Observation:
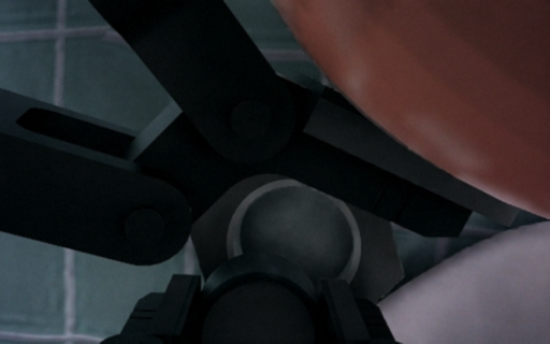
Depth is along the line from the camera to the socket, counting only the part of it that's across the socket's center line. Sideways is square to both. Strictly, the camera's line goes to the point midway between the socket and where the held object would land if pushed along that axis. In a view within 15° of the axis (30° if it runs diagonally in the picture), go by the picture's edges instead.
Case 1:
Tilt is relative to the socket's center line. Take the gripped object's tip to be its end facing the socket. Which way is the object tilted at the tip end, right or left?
Left
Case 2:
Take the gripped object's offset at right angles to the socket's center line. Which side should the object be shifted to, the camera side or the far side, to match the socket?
The camera side, 18 mm.
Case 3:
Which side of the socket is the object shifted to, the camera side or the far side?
The far side, 18 mm.
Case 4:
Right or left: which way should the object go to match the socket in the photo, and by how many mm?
Right, 2 mm
